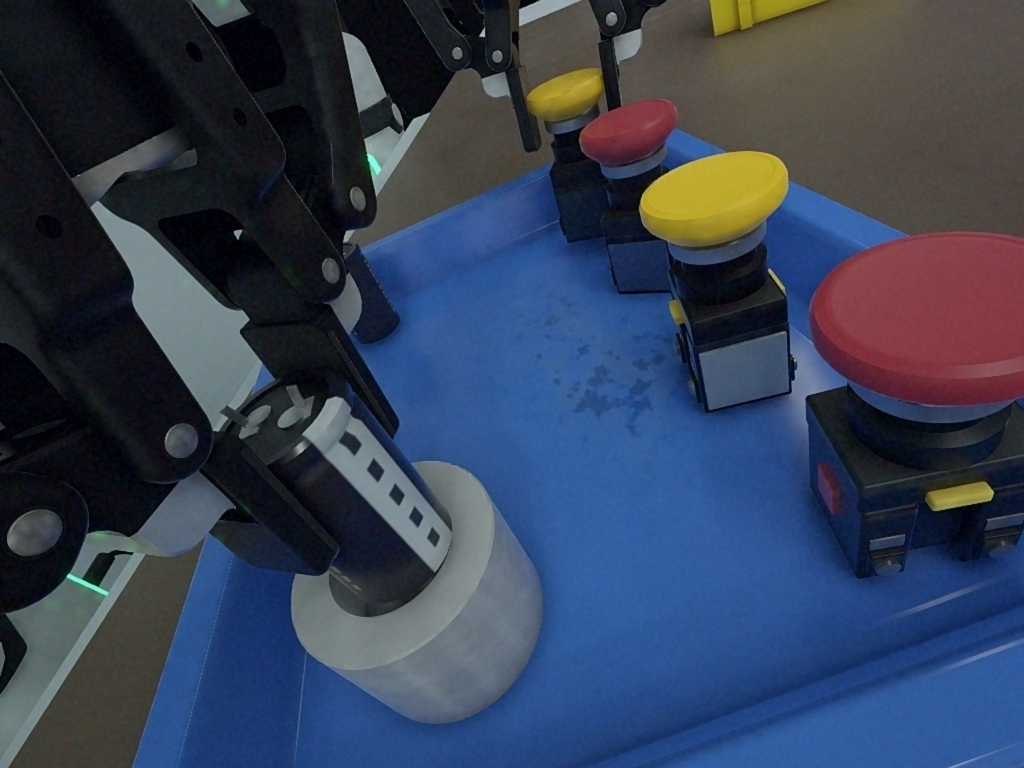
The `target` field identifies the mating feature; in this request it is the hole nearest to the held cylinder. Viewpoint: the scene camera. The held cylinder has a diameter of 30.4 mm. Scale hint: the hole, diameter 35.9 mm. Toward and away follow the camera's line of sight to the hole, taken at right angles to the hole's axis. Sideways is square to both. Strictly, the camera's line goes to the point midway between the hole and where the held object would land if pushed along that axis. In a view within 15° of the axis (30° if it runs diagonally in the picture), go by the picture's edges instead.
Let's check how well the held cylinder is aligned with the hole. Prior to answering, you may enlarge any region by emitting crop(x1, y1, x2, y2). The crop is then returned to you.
crop(170, 250, 580, 660)
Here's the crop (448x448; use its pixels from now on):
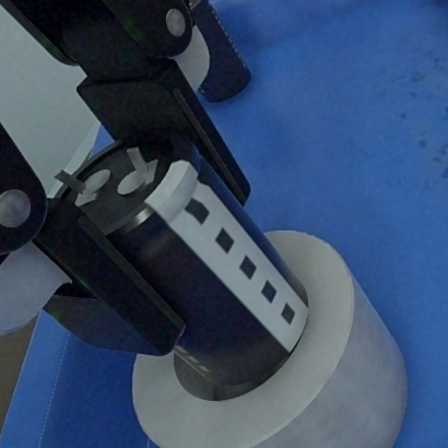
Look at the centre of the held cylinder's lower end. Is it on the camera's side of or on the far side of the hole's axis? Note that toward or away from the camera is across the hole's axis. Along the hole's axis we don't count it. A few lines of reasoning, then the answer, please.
Leading end at (252, 324), hole at (240, 326)
Gap along the axis ≈ 0.6 mm
Pushed straight in, it lands at (253, 326)
Its miss has a component of 9.1 px towards the camera
Scale that way ≈ 2.98 px/mm
Offset = 9.1 / 2.98 = 3.1 mm
Final answer: camera's side
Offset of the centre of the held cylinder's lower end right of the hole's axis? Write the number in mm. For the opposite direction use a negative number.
2.2
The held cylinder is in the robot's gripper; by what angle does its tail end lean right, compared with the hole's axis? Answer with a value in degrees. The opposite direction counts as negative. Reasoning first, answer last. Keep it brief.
Leading end at (252, 324)
50 mm back along its center line: (121, 189)
If it were straight, that would be at (124, 187)
The difference has a component of 4.0 px left
At about 5.8 px/mm, that's 4.0 / 5.8 = 0.7 mm
Its tail end leans asin(0.7 / 50) = 1° that way, so its leading end points right
Final answer: -1
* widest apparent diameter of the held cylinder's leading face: 136 px
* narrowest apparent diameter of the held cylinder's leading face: 91 px
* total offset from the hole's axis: 3.8 mm
